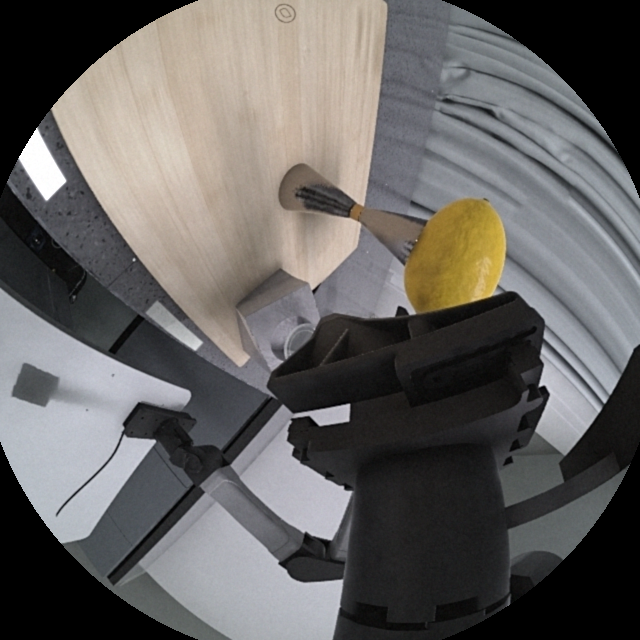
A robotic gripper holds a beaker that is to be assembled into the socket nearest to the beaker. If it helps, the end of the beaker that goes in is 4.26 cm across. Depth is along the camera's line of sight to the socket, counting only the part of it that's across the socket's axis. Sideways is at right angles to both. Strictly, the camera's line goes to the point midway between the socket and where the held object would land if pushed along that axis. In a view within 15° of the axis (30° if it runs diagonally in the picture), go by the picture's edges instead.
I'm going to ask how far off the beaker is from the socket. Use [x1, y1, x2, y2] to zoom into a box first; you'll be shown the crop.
[240, 280, 340, 380]
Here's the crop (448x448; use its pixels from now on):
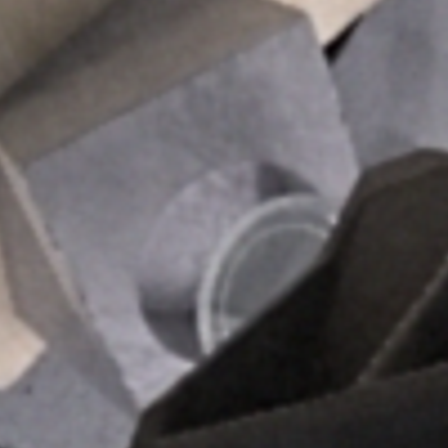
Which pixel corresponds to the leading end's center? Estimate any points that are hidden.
(288,303)
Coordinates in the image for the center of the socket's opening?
(240,268)
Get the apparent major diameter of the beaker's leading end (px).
214 px
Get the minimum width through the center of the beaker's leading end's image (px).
175 px
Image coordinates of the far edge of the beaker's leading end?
(354,358)
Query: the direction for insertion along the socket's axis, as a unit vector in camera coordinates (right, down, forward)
[-0.52, -0.33, 0.79]
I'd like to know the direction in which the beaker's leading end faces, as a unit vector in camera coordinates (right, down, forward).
[-0.61, -0.04, 0.79]
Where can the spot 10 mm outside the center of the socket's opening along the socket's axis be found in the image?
(261,287)
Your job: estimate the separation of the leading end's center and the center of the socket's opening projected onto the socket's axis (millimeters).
24 mm
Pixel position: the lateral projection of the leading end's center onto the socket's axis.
(293,317)
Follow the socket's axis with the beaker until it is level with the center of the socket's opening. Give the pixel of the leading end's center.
(234,255)
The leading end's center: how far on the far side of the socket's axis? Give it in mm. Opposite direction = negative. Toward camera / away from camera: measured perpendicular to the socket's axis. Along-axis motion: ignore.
-3
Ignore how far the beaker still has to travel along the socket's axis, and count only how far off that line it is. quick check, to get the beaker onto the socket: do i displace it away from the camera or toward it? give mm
away from the camera, 3 mm
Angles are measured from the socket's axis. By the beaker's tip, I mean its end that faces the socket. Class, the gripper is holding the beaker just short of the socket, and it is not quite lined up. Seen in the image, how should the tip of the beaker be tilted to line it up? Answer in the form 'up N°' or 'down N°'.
up 16°
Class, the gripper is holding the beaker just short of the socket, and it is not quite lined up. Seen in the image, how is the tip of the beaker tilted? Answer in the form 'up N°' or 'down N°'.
down 16°
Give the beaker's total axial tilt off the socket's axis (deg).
17°
